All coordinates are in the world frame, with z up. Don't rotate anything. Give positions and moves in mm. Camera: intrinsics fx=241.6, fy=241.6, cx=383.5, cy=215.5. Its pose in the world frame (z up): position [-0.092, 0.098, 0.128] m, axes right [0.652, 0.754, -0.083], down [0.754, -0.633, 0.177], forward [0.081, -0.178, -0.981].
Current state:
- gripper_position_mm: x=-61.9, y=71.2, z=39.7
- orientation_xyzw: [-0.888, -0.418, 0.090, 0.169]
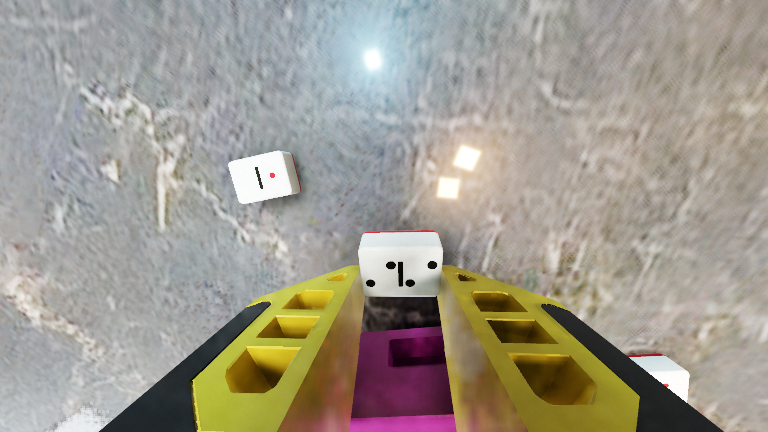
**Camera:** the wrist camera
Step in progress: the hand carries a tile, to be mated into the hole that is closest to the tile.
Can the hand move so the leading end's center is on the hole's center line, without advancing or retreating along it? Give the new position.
x=-59.6, y=74.8, z=39.8
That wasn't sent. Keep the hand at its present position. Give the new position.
x=-61.9, y=71.2, z=39.7
